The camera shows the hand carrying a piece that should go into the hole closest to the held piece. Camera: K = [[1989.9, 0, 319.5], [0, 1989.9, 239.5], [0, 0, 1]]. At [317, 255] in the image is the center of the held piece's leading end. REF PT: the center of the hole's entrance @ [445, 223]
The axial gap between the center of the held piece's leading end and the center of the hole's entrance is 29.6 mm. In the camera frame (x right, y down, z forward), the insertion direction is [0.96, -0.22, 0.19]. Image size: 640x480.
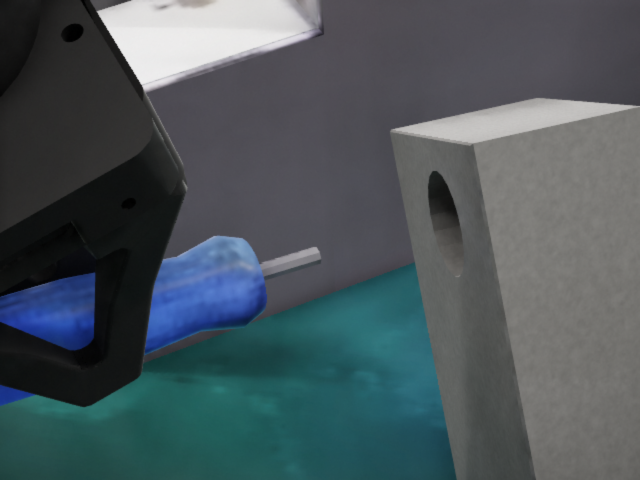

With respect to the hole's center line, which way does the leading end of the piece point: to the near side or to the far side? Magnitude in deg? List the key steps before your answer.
If it were straight, the piece would be seen about 79° from end-on
It's seen about 70° from end-on
Its back end leans 79 - 70 = 9° to the near side, so its leading end points to the far side
Answer: far side, 9°

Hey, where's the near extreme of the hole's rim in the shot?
[459, 220]

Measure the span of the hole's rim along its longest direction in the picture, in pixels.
109 px

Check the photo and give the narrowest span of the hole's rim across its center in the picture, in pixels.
27 px

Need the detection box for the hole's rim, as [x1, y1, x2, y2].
[428, 170, 463, 276]

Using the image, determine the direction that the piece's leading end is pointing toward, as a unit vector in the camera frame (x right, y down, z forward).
[0.90, -0.27, 0.34]

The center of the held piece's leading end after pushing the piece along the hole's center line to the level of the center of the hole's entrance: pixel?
[445, 225]

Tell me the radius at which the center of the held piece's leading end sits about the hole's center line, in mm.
0.6 mm
